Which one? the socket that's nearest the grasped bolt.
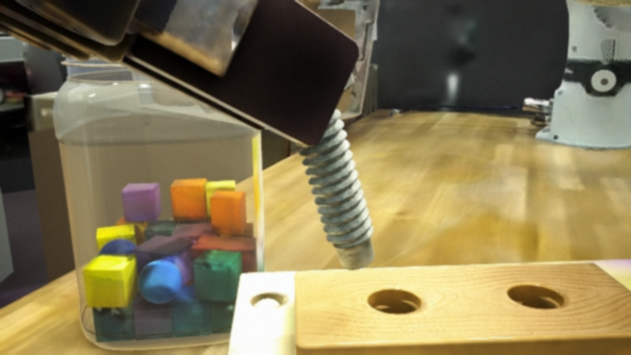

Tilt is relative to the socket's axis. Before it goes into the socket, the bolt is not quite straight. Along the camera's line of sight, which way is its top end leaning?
Toward the camera
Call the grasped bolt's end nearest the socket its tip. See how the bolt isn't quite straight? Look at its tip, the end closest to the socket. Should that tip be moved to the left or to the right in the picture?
Left
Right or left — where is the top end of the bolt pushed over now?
It is pushed over to the left.
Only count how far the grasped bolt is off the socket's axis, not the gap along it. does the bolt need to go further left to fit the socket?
no
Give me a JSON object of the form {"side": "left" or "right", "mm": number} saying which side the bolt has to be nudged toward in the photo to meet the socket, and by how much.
{"side": "right", "mm": 8.9}
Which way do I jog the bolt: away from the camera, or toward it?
away
